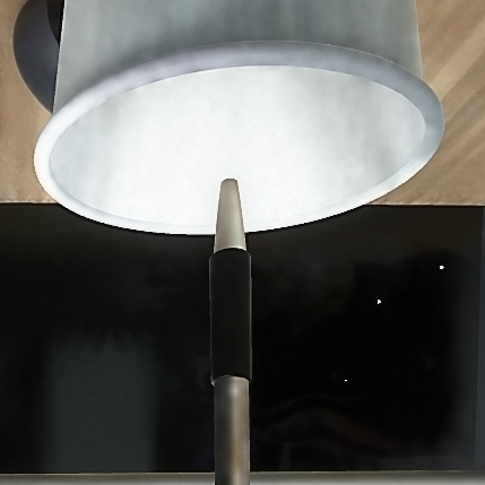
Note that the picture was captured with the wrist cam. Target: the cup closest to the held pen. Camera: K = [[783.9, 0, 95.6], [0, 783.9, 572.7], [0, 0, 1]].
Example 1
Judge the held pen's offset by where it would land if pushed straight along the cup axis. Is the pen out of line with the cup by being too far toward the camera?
No
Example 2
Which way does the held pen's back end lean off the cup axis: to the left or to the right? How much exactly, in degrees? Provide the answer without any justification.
1° right
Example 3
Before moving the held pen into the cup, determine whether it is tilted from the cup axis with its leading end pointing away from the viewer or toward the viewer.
away
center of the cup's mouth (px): (230, 168)
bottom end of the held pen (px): (229, 183)
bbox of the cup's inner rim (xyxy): [51, 69, 426, 231]
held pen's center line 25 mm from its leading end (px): (230, 284)
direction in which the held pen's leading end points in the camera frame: [0.01, -0.99, 0.12]
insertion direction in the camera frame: [-0.01, -1.00, -0.09]
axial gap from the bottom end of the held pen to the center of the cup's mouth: 1.1 mm
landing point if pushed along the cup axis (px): (229, 178)
